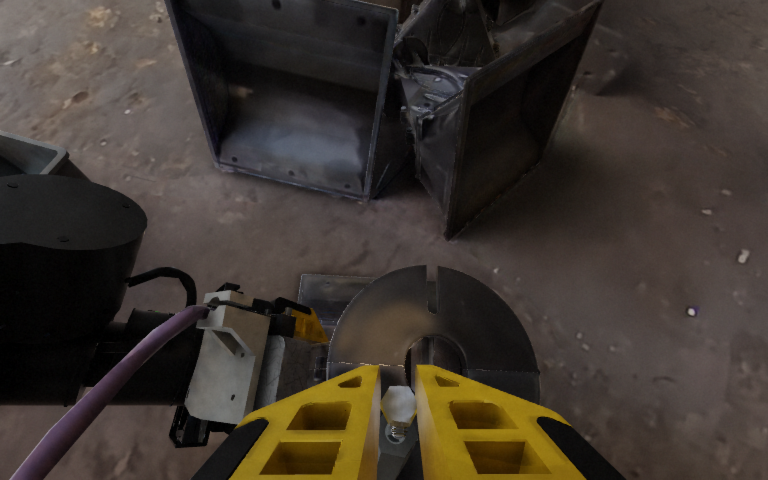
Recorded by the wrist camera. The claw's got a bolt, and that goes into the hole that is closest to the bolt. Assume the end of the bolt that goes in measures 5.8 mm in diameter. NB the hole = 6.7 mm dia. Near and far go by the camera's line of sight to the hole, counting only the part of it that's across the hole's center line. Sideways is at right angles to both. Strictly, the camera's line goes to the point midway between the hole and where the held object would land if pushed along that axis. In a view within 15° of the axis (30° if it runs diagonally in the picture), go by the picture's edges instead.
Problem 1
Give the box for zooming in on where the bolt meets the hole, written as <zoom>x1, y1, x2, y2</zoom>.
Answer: <zoom>340, 370, 440, 470</zoom>
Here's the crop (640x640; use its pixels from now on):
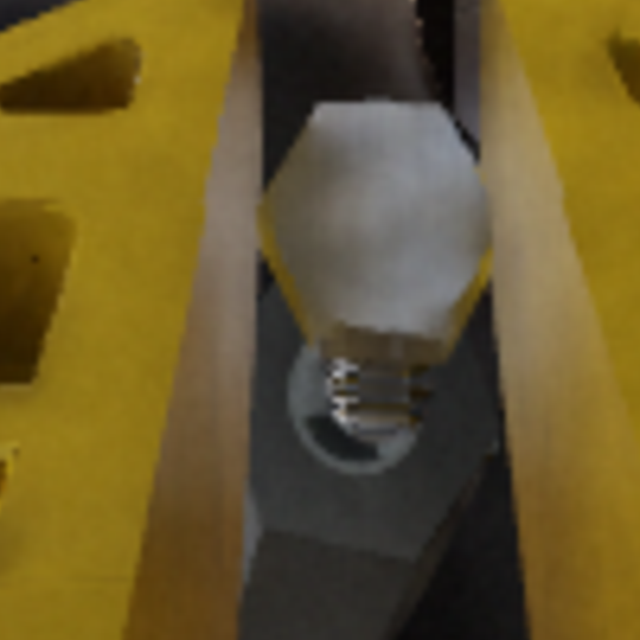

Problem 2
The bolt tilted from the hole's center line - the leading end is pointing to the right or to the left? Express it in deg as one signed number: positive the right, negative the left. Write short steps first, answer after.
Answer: Leading end at (377, 384)
20 mm back along its center line: (380, 243)
If it were straight, that would be at (430, 238)
The difference has a component of 45.7 px to the left
At about 22.18 px/mm, that's 45.7 / 22.18 = 2.1 mm
Its back end leans asin(2.1 / 20) = 6° that way, so its leading end points to the right
Final answer: +6

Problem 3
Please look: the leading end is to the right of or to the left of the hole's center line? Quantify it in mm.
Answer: 0.9 mm right

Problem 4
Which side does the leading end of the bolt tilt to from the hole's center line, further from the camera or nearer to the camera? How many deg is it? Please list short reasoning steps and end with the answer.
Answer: If it were straight, the bolt would be seen about 19° from end-on
It's seen about 16° from end-on
Its back end leans 19 - 16 = 3° nearer to the camera, so its leading end points further from the camera
Final answer: 3° further

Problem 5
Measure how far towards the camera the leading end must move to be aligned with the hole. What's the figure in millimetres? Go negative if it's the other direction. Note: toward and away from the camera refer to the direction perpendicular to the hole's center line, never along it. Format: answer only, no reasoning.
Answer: -1.7

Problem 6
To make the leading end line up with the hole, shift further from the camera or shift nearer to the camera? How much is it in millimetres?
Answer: 1.7 mm further
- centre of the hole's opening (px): (356, 395)
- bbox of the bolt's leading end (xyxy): [322, 323, 433, 447]
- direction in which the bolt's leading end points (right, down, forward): [0.03, 0.74, 0.67]
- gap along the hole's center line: 8.2 mm
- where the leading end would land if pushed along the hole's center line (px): (360, 434)
